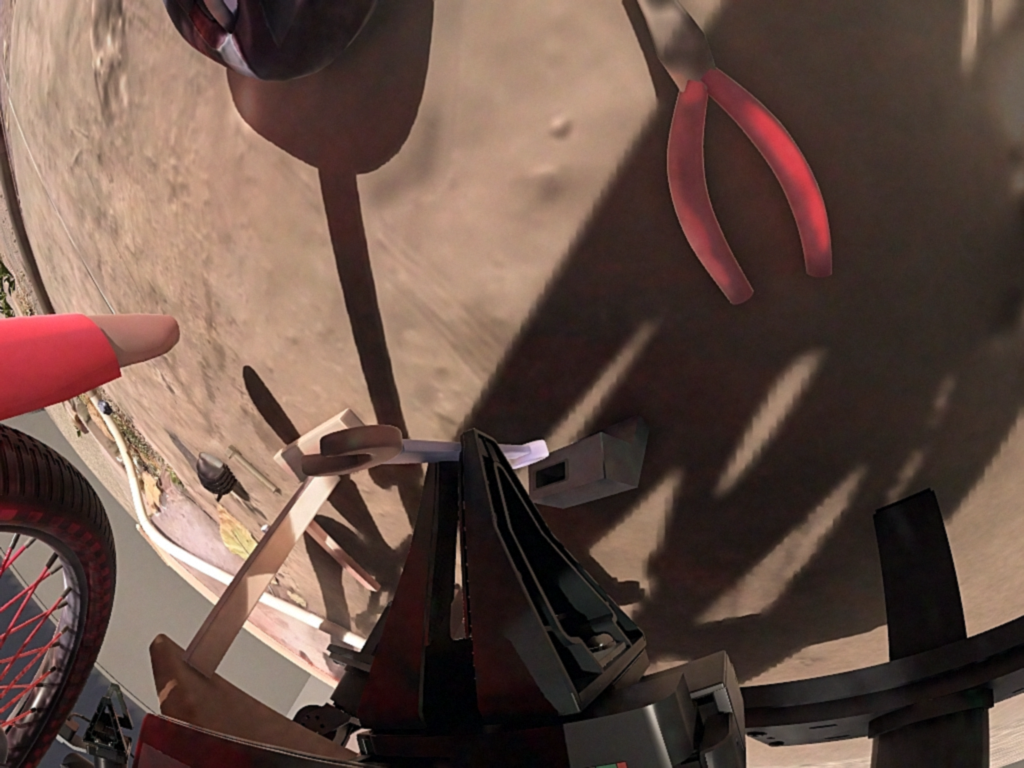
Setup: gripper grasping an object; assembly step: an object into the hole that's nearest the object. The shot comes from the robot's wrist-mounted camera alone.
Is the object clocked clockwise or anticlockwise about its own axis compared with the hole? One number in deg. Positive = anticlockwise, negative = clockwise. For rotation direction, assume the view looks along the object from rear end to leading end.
+8
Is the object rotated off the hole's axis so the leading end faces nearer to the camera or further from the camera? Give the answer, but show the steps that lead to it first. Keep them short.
If it were straight, the object would be seen about 49° from end-on
It's seen about 20° from end-on
Its rear end leans 49 - 20 = 29° nearer to the camera, so its leading end points further from the camera
Answer: Further
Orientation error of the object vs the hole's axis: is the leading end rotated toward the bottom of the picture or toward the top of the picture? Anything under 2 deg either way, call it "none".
Up
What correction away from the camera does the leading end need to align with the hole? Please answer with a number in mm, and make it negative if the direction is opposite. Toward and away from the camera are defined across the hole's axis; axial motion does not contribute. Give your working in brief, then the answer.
Leading end at x=534, y=454, hole at x=550, y=475
Gap along the axis ≈ 15.1 mm
Pushed straight in, it lands at x=558, y=461
Its miss has a component of 4.1 px nearer to the camera
Scale that way ≈ 1.5 px/mm
Offset = 4.1 / 1.5 = 2.7 mm
Answer: +2.7
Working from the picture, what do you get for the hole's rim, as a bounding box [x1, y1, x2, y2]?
[535, 461, 565, 488]
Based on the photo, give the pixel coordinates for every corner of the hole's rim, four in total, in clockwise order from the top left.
x=535, y=471, x=564, y=461, x=565, y=478, x=535, y=488
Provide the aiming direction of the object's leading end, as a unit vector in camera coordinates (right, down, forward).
[0.38, 0.14, 0.91]
